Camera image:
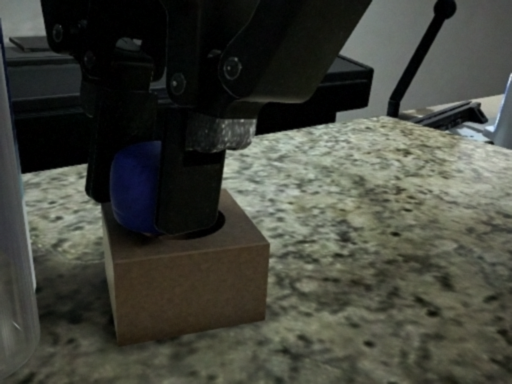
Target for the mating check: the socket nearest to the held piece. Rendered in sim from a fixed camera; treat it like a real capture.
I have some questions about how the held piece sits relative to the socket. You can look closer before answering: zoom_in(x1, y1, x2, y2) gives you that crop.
zoom_in(80, 70, 300, 290)
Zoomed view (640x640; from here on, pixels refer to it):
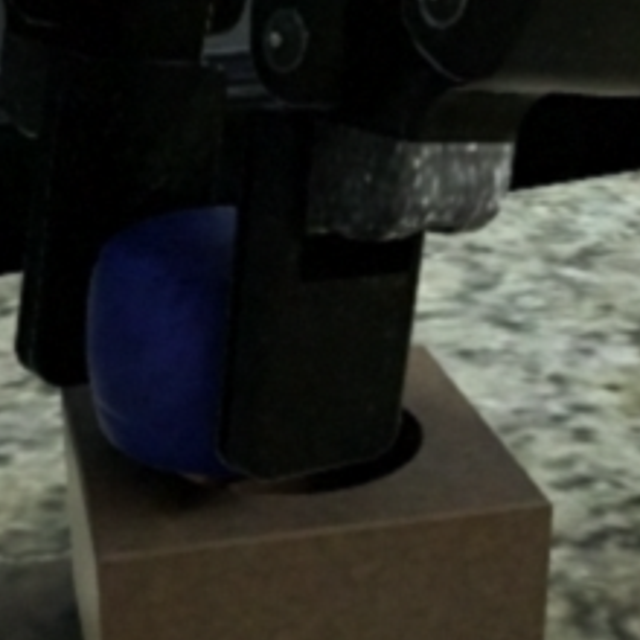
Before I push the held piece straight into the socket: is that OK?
Not yet. Shift the held piece 6.7 mm right and 2.5 mm farther from the camera. Then guide it straight in.
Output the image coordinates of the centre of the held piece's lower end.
[232, 422]
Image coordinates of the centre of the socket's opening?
[289, 433]
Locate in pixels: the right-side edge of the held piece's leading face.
[359, 419]
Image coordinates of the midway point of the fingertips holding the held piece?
[200, 406]
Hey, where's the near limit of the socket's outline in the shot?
[293, 495]
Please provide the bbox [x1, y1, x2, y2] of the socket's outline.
[152, 381, 423, 495]
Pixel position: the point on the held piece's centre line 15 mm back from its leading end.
[228, 303]
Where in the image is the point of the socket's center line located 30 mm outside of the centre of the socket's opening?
[287, 192]
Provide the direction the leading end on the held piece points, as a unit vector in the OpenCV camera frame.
[-0.04, 0.92, 0.39]
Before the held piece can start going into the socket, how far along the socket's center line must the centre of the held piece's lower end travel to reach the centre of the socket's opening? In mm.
2.7 mm
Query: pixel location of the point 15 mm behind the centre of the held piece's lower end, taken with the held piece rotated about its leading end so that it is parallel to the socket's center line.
[229, 303]
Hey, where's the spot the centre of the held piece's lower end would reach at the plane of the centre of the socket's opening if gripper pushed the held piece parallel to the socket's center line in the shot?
[232, 443]
